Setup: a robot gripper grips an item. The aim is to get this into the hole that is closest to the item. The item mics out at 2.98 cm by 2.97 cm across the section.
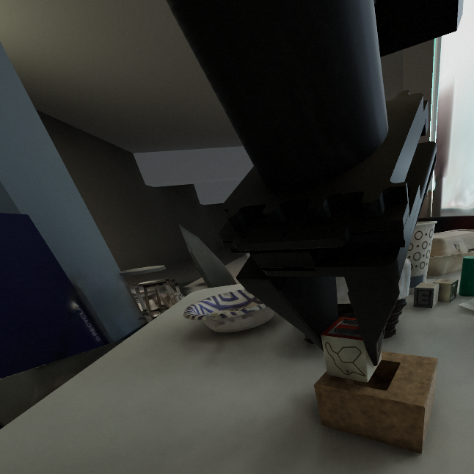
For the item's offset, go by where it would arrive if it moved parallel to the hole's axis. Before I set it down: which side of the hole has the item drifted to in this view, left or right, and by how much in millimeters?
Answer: Left, 10.0 millimeters
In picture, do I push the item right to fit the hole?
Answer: Yes
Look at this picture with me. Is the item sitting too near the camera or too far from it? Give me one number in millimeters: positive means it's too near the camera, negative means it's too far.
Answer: -2.7 mm
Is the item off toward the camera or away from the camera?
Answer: away from the camera
